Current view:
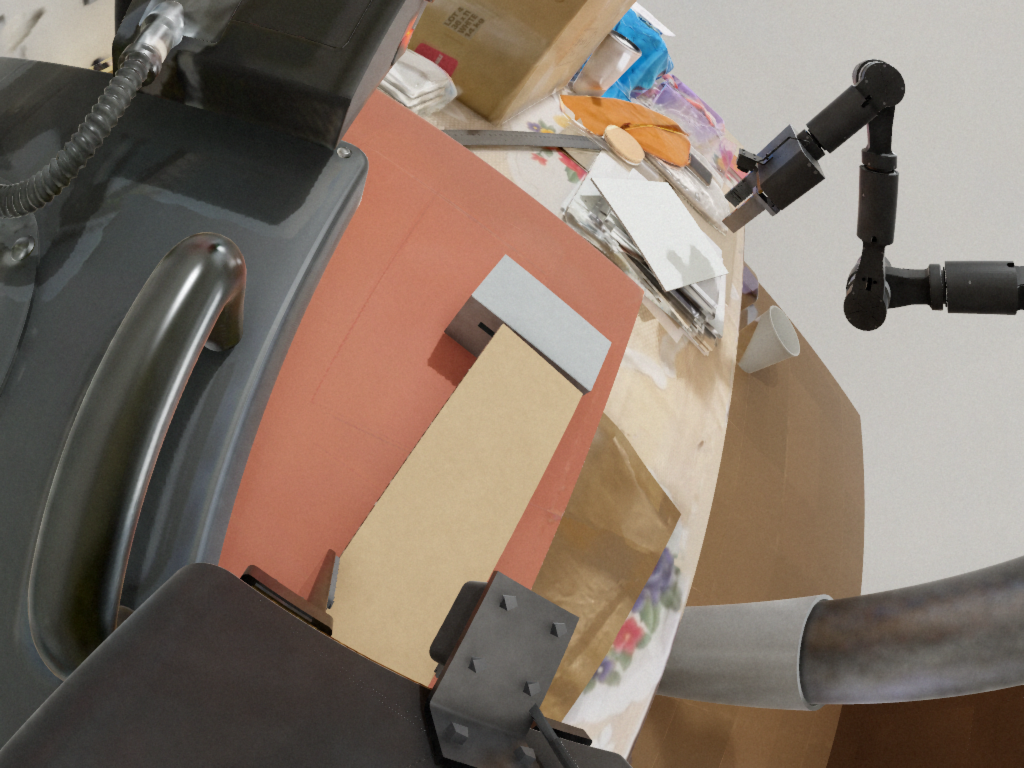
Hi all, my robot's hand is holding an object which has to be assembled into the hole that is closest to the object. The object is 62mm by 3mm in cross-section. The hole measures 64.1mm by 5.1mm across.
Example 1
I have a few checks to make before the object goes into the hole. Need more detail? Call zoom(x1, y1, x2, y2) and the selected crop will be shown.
zoom(260, 188, 840, 768)
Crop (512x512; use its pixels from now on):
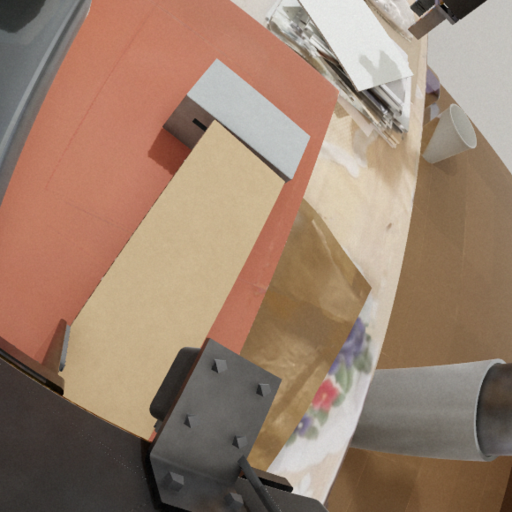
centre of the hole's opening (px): [229, 148]
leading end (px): [249, 152]
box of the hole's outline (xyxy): [191, 117, 265, 177]
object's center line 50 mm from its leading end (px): [214, 211]
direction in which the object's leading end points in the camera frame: [0.44, -0.70, 0.56]
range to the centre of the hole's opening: 27.7 cm
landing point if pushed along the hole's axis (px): [256, 141]
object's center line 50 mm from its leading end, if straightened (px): [216, 211]
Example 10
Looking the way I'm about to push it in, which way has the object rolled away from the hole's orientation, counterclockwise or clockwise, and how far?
Clockwise, 3°.
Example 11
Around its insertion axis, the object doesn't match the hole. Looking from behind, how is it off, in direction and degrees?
Clockwise by 3°
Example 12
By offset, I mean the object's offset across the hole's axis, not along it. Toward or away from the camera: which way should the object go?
Away from the camera
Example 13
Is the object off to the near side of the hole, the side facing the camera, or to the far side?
near
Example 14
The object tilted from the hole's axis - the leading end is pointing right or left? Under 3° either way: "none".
none
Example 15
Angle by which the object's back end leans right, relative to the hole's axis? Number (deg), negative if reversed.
-1
